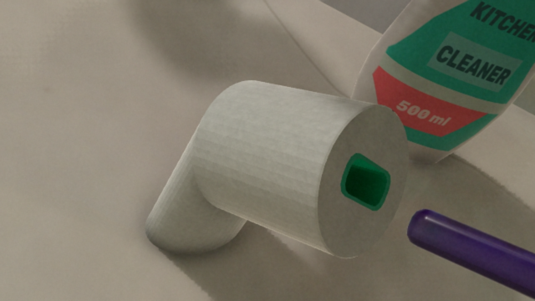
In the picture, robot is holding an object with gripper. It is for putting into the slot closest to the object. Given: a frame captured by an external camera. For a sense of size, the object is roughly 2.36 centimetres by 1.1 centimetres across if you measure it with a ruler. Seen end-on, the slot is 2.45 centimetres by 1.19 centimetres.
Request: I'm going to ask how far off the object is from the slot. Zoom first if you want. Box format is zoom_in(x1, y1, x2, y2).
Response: zoom_in(235, 1, 535, 301)
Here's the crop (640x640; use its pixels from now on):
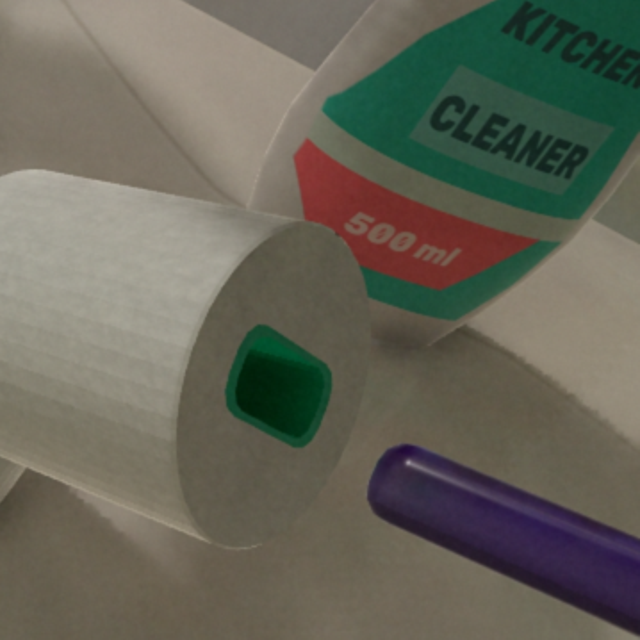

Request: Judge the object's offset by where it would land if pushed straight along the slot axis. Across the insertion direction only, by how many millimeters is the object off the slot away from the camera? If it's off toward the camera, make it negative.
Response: -6.1 mm

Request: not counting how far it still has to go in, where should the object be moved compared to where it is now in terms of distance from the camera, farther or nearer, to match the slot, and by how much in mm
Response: farther, 6.1 mm

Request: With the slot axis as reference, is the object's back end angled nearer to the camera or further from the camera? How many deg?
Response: 14.6° further

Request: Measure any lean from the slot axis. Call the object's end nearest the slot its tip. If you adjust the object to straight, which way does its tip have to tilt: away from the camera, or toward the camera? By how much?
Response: Away from the camera, 14.6 degrees

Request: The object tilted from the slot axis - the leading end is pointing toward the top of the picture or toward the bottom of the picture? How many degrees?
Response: 5.6° up

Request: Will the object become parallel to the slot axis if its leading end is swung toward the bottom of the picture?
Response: Yes

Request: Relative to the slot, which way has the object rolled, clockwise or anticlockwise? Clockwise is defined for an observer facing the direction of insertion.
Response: Anticlockwise

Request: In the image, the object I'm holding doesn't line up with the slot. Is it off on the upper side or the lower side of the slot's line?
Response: lower

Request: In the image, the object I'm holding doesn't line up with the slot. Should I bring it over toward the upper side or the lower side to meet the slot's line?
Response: upper

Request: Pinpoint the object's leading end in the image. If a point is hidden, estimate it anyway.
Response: (382, 475)

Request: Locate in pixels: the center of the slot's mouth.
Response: (281, 388)

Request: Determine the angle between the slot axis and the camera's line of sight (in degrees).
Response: 58.5

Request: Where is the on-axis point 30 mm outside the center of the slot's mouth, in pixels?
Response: (462, 443)

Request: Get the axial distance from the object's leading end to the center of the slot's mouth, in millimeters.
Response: 23.1

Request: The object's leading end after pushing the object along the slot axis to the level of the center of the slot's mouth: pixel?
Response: (245, 430)

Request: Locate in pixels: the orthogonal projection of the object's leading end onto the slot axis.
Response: (417, 429)

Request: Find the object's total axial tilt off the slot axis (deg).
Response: 15.6
